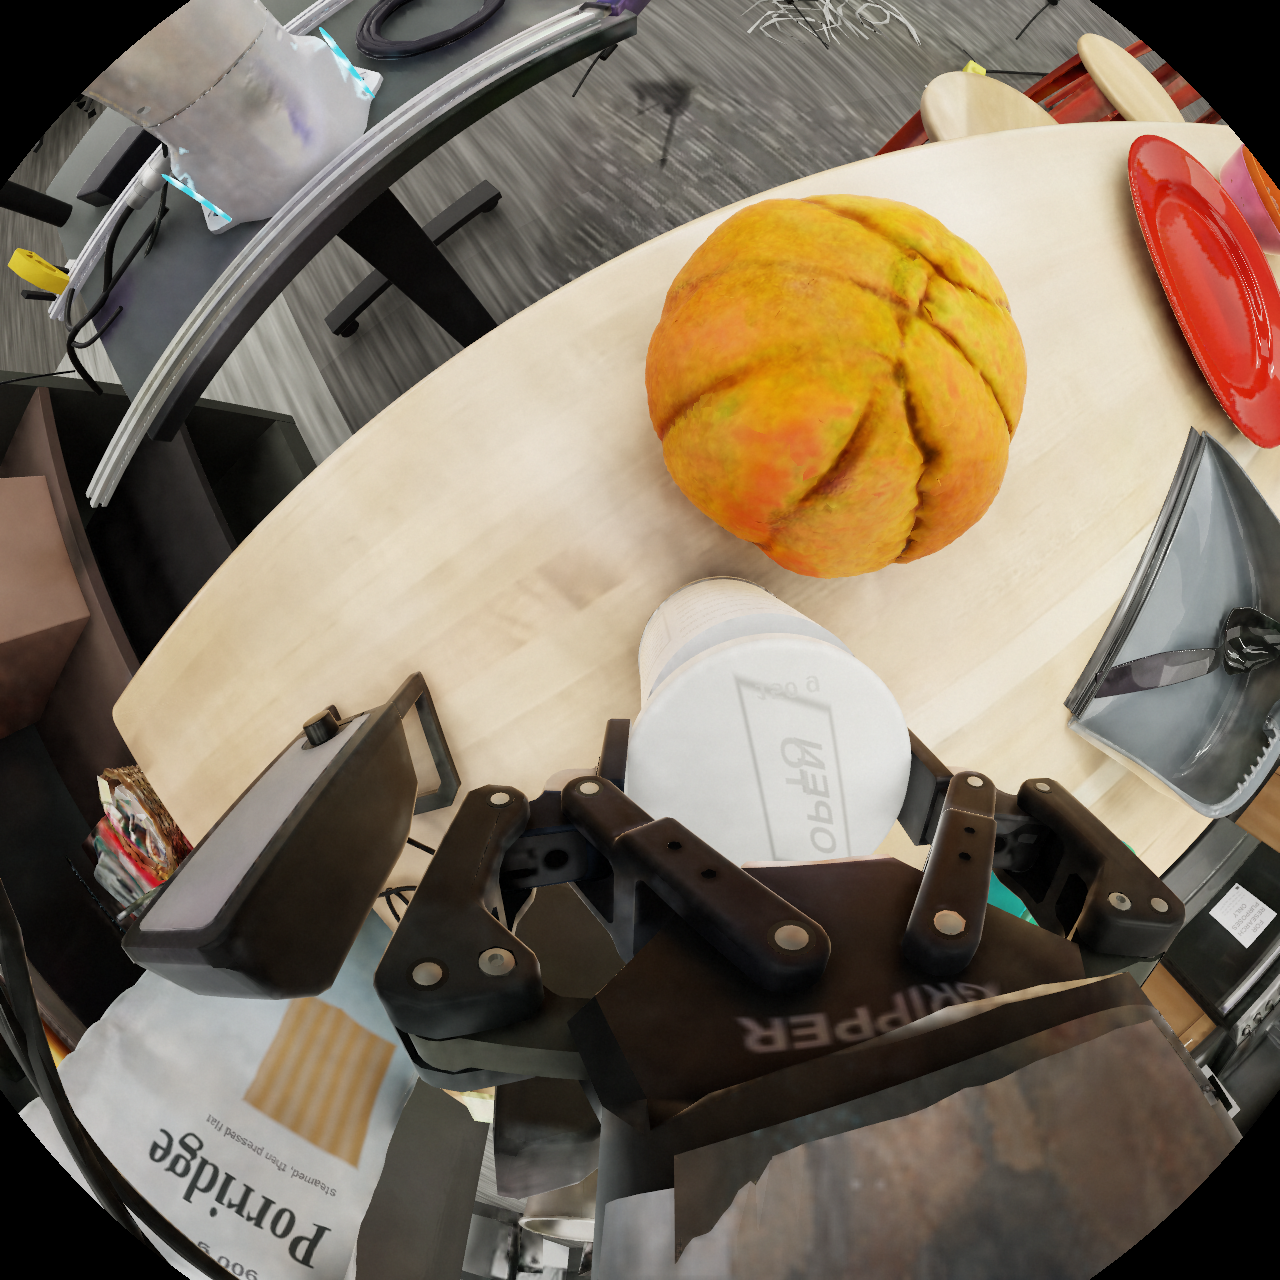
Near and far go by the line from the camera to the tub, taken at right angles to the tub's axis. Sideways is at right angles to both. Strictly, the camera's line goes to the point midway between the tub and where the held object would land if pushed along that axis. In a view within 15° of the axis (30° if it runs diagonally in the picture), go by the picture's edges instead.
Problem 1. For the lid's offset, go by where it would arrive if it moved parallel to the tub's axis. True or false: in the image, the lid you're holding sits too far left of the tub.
True
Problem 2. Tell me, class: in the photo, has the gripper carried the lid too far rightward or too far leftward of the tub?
It has carried it too far leftward.
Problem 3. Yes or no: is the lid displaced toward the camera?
No
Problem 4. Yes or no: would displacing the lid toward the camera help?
Yes
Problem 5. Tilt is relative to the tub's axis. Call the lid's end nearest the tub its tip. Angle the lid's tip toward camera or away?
toward
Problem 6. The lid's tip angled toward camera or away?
away
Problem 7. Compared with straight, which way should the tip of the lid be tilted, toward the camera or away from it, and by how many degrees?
Toward the camera, 3.4°
